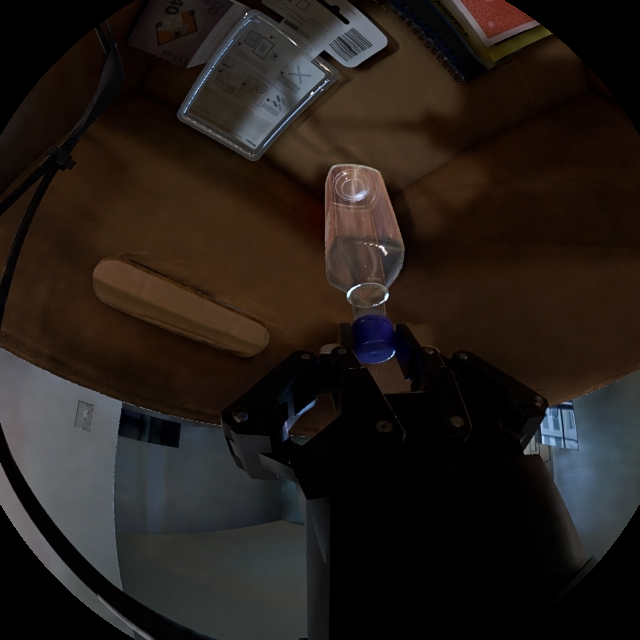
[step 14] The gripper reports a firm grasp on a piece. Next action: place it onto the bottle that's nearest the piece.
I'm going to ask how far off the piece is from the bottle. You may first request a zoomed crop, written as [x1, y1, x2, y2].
[310, 290, 410, 390]
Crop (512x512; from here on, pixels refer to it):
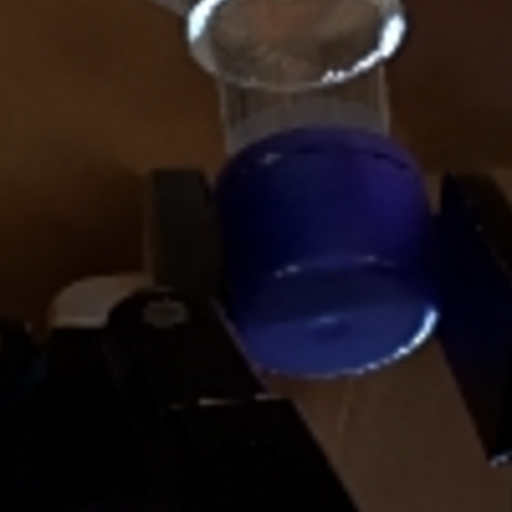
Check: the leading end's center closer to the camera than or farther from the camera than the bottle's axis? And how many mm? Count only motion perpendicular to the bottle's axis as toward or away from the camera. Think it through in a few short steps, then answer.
Leading end at (315,191), bottle at (307,141)
Gap along the axis ≈ 8.2 mm
Pushed straight on, it lands at (310,139)
Its miss has a component of 1.4 px closer to the camera
Scale that way ≈ 3.41 px/mm
Offset = 1.4 / 3.41 = 0.4 mm
=> Closer, 0.4 mm
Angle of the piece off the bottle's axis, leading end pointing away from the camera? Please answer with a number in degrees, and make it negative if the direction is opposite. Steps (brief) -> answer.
If it were straight, the piece would be seen about 64° from end-on
It's seen about 53° from end-on
Its tail end leans 64 - 53 = 11° closer to the camera, so its leading end points farther from the camera
=> 11
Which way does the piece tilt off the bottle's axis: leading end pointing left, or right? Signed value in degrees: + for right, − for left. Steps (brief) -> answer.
Leading end at (315,191)
20 mm back along its center line: (328,314)
If it were straight, that would be at (327,328)
The difference has a component of 1.5 px right
At about 7.68 px/mm, that's 1.5 / 7.68 = 0.2 mm
Its tail end leans asin(0.2 / 20) = 1° that way, so its leading end points left
=> -1
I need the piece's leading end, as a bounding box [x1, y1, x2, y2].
[207, 120, 422, 254]
